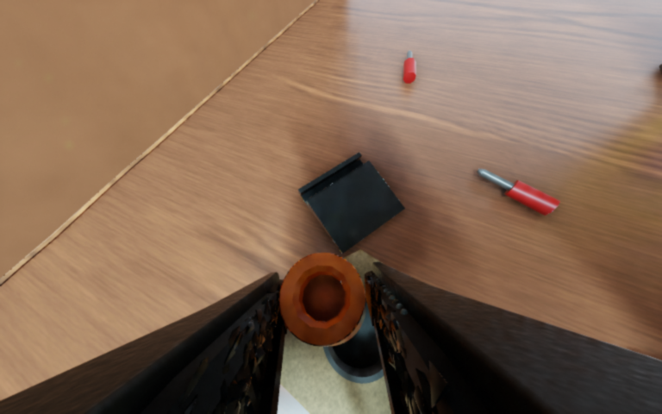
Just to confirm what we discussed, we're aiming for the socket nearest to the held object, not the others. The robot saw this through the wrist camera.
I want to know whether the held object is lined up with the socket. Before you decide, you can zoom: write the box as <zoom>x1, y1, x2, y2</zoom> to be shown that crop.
<zoom>240, 190, 450, 400</zoom>
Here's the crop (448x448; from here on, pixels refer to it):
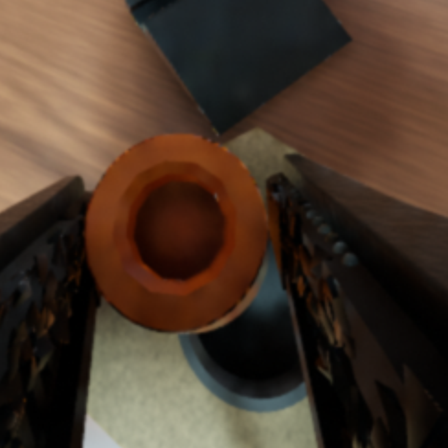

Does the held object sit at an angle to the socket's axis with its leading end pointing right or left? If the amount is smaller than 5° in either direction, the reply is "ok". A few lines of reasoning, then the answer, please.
Leading end at (190, 239)
20 mm back along its center line: (180, 229)
If it were straight, that would be at (178, 231)
The difference has a component of 1.5 px right
At about 6.55 px/mm, that's 1.5 / 6.55 = 0.2 mm
Its back end leans asin(0.2 / 20) = 1° that way, so its leading end points left
Final answer: ok

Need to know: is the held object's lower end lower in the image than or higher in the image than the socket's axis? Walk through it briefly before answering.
Leading end at (190, 239), socket at (255, 309)
Gap along the axis ≈ 21.3 mm
Pushed straight in, it lands at (199, 244)
Its miss has a component of 64.5 px toward the top of the picture
Scale that way ≈ 5.03 px/mm
Offset = 64.5 / 5.03 = 12.8 mm
Final answer: higher

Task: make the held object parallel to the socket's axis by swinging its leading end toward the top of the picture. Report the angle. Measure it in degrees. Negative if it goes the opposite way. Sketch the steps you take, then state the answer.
Leading end at (190, 239)
20 mm back along its center line: (180, 229)
If it were straight, that would be at (178, 231)
The difference has a component of 2.1 px toward the top of the picture
At about 7.18 px/mm, that's 2.1 / 7.18 = 0.3 mm
Its back end leans asin(0.3 / 20) = 1° that way, so its leading end points toward the bottom of the picture
Final answer: 1
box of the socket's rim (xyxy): [184, 231, 327, 399]
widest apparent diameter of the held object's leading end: 173 px
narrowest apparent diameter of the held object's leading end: 156 px
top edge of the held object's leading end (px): (191, 160)
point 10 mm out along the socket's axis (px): (257, 313)
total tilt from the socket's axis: 1°
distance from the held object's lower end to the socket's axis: 17.7 mm
